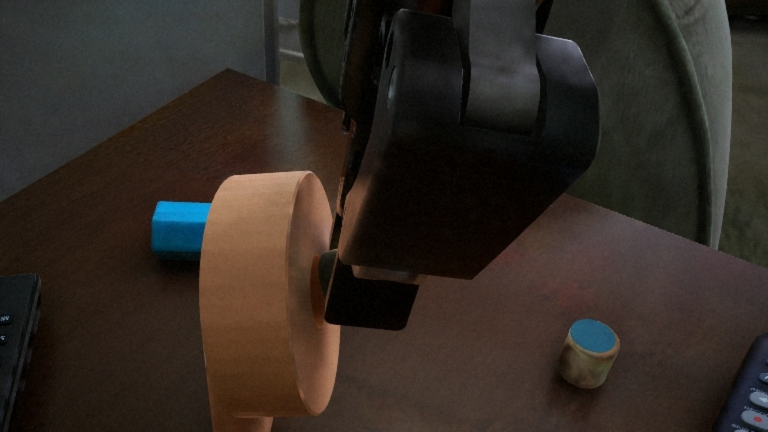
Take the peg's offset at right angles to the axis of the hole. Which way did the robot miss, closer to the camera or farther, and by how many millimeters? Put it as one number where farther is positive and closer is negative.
+3 mm
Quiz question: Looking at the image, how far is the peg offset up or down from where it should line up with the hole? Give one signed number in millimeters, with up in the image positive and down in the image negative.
+1 mm
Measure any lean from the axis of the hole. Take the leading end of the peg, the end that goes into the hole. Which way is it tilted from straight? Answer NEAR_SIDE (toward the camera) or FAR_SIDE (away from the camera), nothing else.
FAR_SIDE
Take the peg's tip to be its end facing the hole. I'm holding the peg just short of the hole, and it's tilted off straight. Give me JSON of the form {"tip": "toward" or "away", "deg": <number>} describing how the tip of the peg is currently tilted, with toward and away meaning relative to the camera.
{"tip": "away", "deg": 4}
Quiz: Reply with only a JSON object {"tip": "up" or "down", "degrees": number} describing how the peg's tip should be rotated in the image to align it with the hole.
{"tip": "up", "degrees": 10}
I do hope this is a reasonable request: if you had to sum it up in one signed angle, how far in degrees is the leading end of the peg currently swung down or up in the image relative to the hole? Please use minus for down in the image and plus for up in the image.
-10°
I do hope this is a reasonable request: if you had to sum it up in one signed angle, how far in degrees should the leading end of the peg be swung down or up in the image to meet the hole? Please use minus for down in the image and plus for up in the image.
+10°
